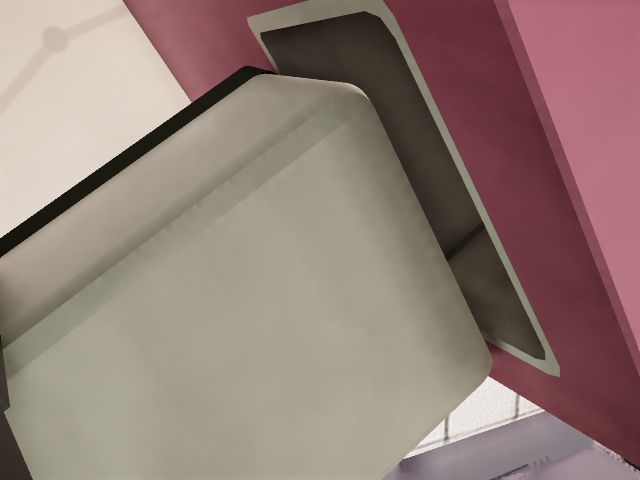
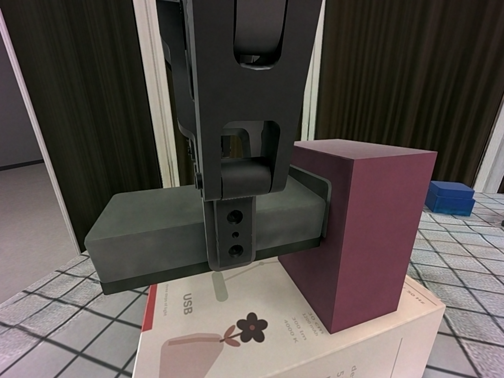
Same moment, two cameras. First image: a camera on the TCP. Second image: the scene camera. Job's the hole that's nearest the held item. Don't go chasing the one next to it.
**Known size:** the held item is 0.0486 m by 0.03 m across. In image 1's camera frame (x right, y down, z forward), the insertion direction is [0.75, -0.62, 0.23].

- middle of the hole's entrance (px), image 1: (400, 193)
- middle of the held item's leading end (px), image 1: (378, 212)
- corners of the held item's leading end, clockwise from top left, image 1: (254, 59), (368, 76), (503, 365), (384, 289)
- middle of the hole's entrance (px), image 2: (302, 195)
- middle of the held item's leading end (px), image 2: (303, 206)
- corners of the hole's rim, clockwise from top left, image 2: (286, 164), (328, 182), (323, 234), (285, 203)
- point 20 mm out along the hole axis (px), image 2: (274, 199)
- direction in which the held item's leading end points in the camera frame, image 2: [0.95, -0.13, 0.28]
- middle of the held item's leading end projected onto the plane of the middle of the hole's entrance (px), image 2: (305, 205)
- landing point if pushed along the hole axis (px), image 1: (386, 206)
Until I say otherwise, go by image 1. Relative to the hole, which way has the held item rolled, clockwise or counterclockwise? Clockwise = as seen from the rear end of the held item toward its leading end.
clockwise
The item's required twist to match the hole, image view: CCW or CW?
CCW
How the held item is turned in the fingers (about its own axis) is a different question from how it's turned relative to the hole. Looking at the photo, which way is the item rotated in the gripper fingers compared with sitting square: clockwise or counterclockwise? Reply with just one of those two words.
clockwise
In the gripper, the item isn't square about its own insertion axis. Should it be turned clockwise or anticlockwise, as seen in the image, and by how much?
anticlockwise, 2°
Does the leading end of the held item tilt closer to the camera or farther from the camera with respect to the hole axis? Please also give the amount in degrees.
1° closer
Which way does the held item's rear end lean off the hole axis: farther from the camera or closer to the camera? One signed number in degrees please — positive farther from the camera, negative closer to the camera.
1
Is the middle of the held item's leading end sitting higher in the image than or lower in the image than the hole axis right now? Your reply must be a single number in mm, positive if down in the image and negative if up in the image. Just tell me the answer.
0.0
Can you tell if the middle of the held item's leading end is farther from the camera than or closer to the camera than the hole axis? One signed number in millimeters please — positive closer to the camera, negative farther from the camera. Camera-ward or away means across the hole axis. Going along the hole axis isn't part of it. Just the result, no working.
-7.1
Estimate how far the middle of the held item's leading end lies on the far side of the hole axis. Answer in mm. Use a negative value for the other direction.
7.1
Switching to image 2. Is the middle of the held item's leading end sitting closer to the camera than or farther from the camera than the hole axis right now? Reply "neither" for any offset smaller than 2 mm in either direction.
neither
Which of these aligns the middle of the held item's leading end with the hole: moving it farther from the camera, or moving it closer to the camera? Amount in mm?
0.6 mm farther
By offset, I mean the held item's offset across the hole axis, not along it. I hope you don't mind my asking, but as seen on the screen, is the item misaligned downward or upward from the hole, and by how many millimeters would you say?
Downward, 7.0 mm
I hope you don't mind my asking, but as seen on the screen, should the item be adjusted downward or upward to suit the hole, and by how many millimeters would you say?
Upward, 7.0 mm
